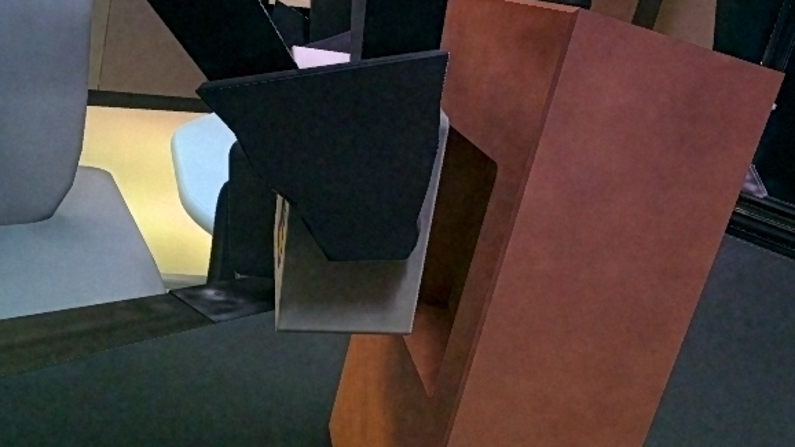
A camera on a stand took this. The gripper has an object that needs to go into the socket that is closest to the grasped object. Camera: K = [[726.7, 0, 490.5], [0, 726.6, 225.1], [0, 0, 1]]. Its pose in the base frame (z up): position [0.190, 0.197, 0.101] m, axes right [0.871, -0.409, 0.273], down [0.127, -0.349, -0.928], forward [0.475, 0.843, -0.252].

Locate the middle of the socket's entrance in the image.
(433, 242)
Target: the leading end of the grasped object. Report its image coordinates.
(411, 190)
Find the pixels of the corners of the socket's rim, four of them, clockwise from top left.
(434, 112), (499, 165), (430, 401), (386, 297)
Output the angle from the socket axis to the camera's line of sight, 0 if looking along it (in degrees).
72.1 degrees
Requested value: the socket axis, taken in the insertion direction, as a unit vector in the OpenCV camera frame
[0.91, 0.17, 0.38]
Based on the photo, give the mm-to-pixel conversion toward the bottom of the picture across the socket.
5.8
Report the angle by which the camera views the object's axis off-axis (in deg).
77.6 degrees
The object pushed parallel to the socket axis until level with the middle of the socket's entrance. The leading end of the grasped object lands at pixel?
(433, 194)
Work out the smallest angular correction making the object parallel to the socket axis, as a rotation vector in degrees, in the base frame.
[1, 6, 1]
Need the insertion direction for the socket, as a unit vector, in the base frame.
[0.99, -0.11, 0.00]
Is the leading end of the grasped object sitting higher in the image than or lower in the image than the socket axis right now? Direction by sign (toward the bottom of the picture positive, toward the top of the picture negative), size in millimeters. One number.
-8
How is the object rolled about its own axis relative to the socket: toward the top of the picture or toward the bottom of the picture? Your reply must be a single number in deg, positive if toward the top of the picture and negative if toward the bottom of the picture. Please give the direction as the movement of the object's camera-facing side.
-5.9
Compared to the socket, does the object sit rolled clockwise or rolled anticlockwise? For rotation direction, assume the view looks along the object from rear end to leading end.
Clockwise
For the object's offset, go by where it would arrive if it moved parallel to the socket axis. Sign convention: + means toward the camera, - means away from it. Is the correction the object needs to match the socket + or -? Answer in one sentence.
The correction is +.
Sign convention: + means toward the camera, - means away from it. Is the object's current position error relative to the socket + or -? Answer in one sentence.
The error is -.
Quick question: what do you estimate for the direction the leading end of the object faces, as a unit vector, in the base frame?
[0.98, -0.14, 0.11]
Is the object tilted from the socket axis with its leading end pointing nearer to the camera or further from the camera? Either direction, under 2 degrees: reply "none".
Nearer
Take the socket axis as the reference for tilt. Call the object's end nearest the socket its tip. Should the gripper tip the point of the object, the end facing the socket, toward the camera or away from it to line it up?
Away from it
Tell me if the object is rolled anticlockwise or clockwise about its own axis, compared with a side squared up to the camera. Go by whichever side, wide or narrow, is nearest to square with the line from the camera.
Clockwise
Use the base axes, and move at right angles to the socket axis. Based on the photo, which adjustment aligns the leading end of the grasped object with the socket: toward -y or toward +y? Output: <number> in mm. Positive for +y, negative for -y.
-7
